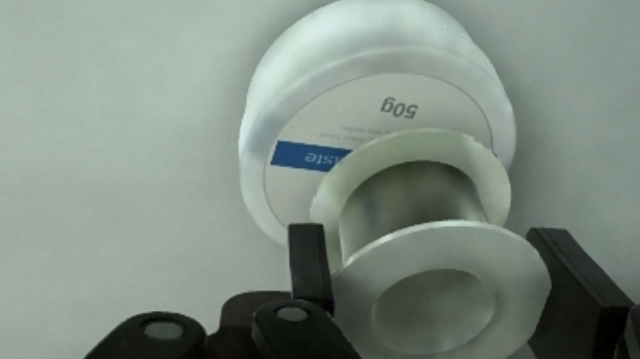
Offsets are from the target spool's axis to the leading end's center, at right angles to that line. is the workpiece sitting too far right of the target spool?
yes
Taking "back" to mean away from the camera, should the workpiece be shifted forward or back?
forward
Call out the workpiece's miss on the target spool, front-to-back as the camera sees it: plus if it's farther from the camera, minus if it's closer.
+11.5 mm
